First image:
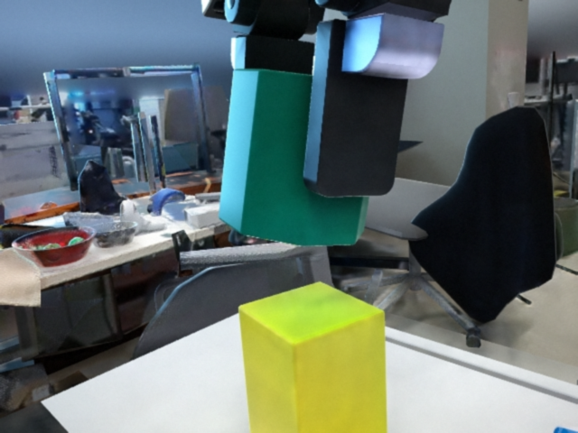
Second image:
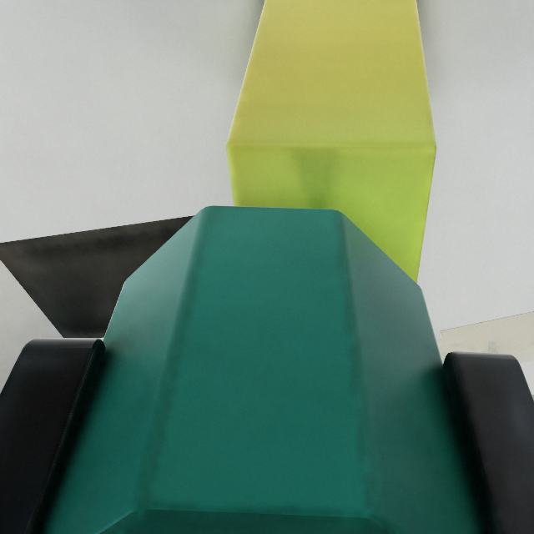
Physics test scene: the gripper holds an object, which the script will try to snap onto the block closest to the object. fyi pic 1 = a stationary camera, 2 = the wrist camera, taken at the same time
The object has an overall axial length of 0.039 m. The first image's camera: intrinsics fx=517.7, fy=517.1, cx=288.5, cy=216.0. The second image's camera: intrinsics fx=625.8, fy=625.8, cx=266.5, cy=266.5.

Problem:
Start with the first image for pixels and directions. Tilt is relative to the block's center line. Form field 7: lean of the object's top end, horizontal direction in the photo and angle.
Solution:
Right, 11°

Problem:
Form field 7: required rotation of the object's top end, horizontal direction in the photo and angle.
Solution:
Left, 11°

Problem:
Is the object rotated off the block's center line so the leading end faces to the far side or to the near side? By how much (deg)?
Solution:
1° to the near side

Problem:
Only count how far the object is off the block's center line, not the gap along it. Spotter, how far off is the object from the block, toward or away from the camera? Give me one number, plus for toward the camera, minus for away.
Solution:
-5.6 mm
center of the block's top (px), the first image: [308, 307]
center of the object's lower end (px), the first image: [292, 226]
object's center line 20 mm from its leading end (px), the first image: [302, 154]
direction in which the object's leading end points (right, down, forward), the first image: [-0.13, 0.97, 0.21]
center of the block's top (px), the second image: [328, 225]
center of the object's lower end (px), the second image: [273, 330]
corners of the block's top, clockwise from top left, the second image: [222, 144], [439, 145], [417, 292], [242, 286]
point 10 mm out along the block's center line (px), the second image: [325, 271]
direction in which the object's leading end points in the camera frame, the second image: [0.03, -0.58, 0.82]
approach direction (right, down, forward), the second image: [0.11, -0.71, 0.70]
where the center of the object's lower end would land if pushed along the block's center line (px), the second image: [287, 222]
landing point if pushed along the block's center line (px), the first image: [297, 300]

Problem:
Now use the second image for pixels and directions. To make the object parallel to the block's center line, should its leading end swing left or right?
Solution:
right

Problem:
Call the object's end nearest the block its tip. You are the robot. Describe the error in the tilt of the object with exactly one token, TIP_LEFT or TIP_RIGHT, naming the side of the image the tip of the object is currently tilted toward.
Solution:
TIP_LEFT
